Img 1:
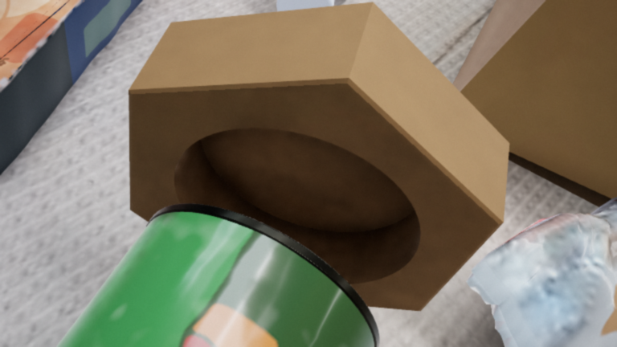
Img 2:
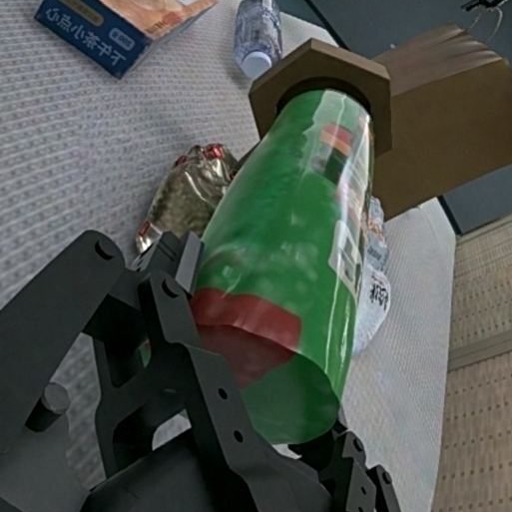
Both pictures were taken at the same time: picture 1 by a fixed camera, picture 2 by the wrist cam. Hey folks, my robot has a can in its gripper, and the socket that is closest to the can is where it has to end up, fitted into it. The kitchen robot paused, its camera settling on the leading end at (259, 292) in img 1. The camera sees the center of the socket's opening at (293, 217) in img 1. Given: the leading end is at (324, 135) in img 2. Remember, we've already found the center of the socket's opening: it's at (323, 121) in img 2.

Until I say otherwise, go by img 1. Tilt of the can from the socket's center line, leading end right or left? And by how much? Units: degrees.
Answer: 11.2° right

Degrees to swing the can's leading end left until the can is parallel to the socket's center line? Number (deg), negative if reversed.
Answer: 11.2

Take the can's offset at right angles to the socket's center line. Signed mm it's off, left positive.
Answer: 2.4 mm

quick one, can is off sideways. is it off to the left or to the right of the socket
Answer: to the left

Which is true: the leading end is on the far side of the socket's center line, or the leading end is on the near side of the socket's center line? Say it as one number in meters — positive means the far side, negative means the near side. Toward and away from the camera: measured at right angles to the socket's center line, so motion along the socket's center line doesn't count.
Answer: -0.0024

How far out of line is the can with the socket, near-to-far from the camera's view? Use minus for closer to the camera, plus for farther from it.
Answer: -2.4 mm
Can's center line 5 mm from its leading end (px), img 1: (250, 307)
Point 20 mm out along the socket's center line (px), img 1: (274, 274)
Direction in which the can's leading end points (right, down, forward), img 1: [0.43, -0.69, 0.58]
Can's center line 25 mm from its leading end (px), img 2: (319, 149)
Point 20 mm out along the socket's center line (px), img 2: (324, 134)
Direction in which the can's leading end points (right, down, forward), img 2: [0.24, -0.71, 0.66]
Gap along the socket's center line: 0.0275 m
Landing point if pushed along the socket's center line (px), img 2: (324, 117)
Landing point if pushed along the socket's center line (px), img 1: (287, 210)
